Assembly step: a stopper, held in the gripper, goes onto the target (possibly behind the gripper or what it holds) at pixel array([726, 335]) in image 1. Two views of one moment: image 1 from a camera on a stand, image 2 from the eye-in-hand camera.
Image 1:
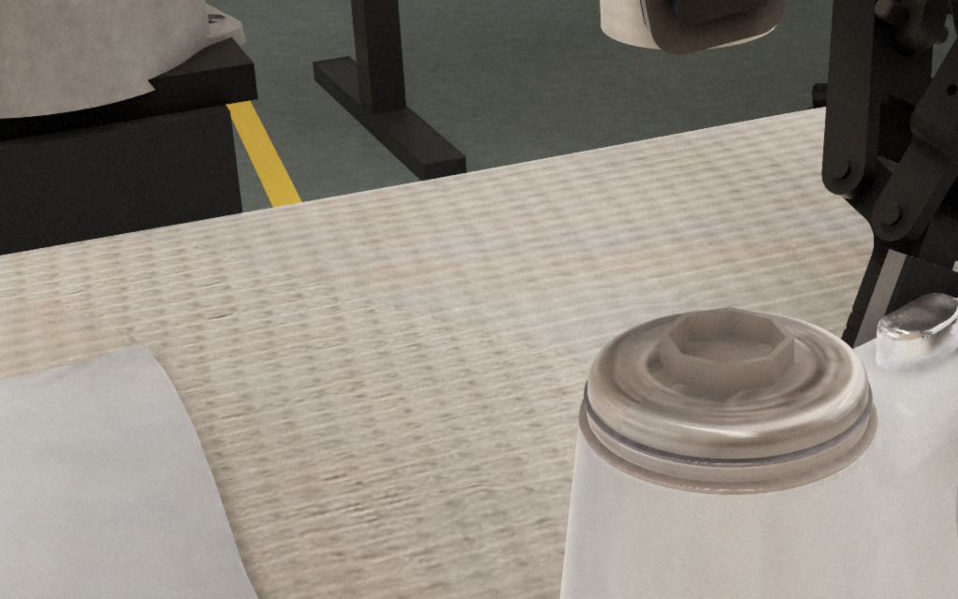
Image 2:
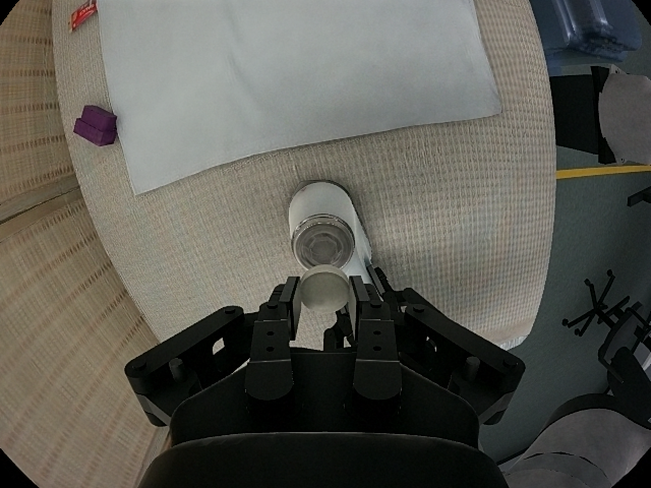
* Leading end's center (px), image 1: (688, 21)
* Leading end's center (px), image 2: (324, 286)
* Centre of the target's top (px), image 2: (323, 252)
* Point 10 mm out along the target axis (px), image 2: (323, 258)
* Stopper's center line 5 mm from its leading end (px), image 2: (324, 290)
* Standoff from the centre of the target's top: 61 mm
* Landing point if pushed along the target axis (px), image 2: (323, 244)
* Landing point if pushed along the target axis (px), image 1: (690, 339)
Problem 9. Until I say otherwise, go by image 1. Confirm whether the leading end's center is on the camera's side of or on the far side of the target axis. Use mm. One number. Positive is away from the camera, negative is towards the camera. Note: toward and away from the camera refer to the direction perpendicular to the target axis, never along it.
-2
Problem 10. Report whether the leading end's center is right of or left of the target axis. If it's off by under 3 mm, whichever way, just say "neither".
Left
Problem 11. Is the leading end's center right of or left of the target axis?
Left
